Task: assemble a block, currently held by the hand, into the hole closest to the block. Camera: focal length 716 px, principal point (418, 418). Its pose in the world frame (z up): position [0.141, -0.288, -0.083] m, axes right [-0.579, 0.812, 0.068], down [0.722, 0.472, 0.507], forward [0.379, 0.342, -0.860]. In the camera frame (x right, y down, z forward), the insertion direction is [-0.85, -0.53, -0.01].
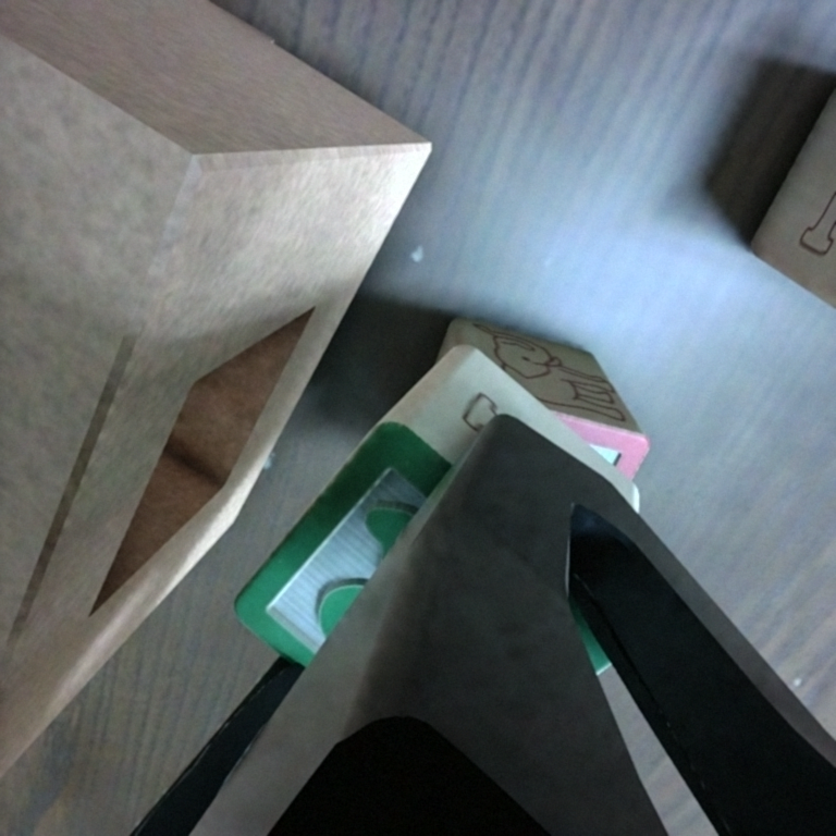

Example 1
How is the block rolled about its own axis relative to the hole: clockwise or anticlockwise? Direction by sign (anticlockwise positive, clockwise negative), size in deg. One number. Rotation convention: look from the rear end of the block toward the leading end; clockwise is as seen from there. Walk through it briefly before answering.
Across its leading end, its midline runs from (287, 539) to (429, 368)
Matched to the hole, that would run from (286, 541) to (430, 367)
So it's rolled about 1° anticlockwise
=> 1
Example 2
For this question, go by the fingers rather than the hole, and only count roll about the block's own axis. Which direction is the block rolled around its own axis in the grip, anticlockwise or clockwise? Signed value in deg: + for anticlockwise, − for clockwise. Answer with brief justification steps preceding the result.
Across its leading end, its midline runs from (287, 539) to (429, 368)
Square in the fingers, that would run from (287, 540) to (430, 367)
So it's rolled about 1° anticlockwise
=> 1
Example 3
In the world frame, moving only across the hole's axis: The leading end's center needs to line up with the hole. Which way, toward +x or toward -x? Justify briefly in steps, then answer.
Move toward the bottom of the picture ≈ 7.1 mm, along [0.86, -0.08, 0.51]
Move further from the camera ≈ 0.4 mm, along [0.51, 0.33, -0.80]
x: 7.1 × 0.86 + 0.4 × 0.51 = 6.3 mm
=> +x
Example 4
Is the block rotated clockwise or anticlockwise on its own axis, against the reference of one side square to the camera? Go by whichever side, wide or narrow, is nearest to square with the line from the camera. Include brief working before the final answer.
Across its leading end, its midline runs from (287, 539) to (429, 368)
Square to the camera, that would run from (266, 561) to (436, 364)
So it's rolled about 32° anticlockwise
=> anticlockwise
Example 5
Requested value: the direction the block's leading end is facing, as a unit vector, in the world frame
[-0.03, -0.92, -0.38]
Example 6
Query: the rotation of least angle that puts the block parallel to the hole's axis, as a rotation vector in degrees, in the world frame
[-4, -3, 7]
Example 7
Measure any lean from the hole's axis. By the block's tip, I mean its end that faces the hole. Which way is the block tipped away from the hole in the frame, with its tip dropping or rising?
rising
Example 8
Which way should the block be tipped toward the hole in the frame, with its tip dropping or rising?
dropping
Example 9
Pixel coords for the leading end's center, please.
(353, 460)
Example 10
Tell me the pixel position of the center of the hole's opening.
(212, 447)
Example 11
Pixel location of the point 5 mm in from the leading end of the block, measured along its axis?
(386, 489)
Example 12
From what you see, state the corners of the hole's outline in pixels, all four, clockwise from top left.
(192, 382), (317, 304), (224, 486), (86, 620)
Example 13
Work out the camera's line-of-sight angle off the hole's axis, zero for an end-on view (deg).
78 degrees
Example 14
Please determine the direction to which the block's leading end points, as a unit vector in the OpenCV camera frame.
[-0.76, -0.65, 0.00]
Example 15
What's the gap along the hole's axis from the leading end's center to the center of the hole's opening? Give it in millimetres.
14.3 mm
